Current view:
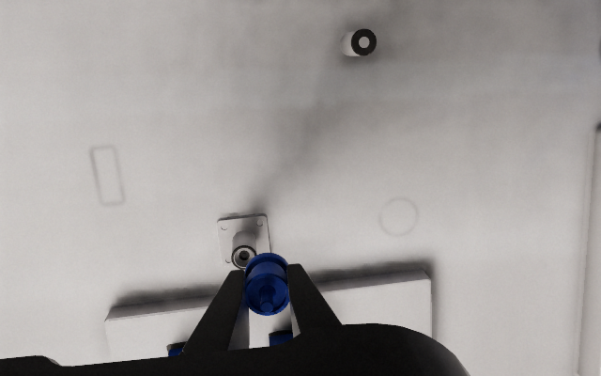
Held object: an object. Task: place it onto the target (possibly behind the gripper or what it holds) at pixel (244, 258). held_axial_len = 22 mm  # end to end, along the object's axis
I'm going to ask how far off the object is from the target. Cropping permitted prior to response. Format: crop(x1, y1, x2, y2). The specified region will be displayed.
crop(220, 220, 350, 350)
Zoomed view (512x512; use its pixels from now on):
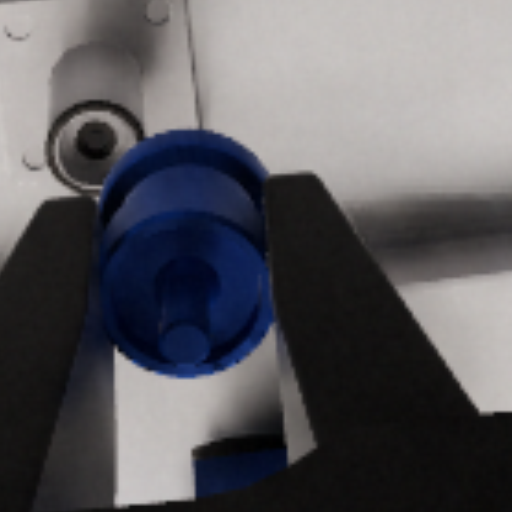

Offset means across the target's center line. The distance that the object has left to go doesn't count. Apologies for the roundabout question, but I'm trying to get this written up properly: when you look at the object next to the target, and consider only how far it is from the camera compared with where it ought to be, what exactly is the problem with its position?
It's too far from the camera

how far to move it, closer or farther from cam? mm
closer, 3.0 mm
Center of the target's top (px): (96, 150)
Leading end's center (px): (188, 211)
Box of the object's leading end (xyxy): [97, 125, 279, 295]
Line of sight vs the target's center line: 22 degrees
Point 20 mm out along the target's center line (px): (96, 257)
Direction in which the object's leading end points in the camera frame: [-0.05, -0.25, 0.97]
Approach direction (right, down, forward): [-0.11, -0.25, 0.96]
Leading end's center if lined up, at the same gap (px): (96, 182)
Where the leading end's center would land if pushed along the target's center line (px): (185, 178)
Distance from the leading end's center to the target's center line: 7.8 mm
